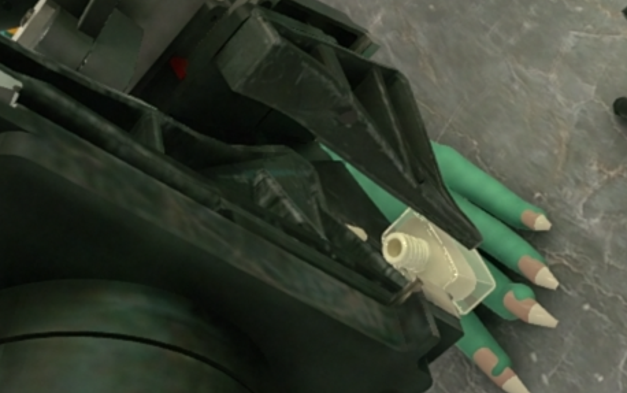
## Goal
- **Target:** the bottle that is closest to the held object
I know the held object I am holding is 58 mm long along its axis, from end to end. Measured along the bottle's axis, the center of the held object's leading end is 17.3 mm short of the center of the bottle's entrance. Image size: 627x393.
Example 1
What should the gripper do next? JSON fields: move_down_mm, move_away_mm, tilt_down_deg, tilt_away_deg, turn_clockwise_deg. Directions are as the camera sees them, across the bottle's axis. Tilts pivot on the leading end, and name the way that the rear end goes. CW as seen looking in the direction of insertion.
{"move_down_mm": -0.1, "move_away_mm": 0.3, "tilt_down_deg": 0, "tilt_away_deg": -2, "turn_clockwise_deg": 0}
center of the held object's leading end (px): (364, 237)
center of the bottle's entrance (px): (393, 247)
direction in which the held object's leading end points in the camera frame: [0.67, 0.30, 0.68]
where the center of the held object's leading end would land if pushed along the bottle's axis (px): (394, 248)
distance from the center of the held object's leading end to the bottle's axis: 0.3 mm
